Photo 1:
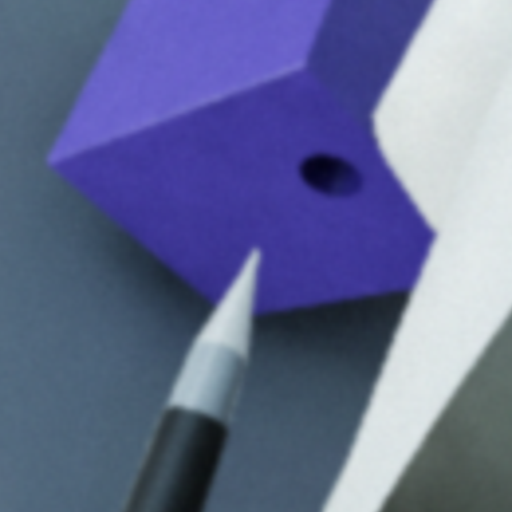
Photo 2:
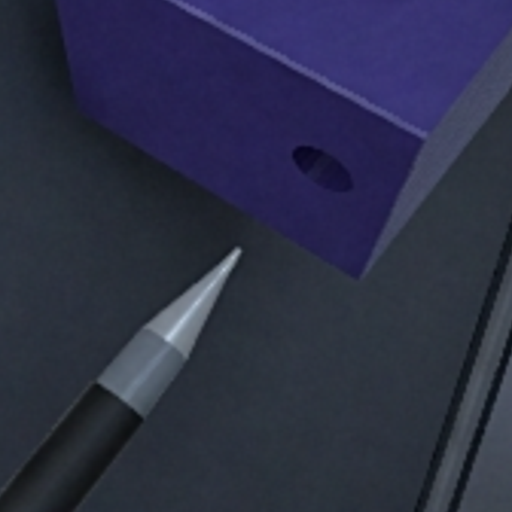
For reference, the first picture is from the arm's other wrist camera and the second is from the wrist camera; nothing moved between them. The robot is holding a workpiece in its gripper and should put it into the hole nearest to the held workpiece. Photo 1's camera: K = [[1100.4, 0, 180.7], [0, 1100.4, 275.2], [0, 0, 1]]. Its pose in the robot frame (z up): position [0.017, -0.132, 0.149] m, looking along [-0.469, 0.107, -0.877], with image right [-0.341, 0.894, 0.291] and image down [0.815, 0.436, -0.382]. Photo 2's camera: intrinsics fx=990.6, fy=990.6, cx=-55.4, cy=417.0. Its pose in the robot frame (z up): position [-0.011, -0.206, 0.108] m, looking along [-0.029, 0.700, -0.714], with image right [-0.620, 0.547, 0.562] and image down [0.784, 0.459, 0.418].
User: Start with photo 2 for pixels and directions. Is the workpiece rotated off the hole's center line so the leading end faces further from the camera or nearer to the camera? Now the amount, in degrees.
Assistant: Nearer, 2°

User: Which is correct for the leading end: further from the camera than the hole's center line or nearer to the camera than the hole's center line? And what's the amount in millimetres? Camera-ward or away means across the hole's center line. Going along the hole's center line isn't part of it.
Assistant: Nearer, 6.4 mm

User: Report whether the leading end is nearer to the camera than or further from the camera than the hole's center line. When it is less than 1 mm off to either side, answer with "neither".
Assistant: Nearer
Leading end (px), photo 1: (257,251)
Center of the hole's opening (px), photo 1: (331,176)
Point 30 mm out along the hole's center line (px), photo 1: (263,366)
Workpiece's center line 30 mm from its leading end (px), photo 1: (177,470)
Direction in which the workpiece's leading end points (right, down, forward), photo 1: [0.33, -0.83, 0.44]
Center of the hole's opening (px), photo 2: (322,169)
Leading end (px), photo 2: (239,249)
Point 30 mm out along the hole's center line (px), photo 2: (181,349)
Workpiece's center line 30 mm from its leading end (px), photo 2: (88,439)
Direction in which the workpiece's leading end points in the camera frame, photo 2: [0.62, -0.78, -0.01]
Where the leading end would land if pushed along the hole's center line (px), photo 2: (323,141)
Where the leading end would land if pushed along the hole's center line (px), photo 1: (297,147)
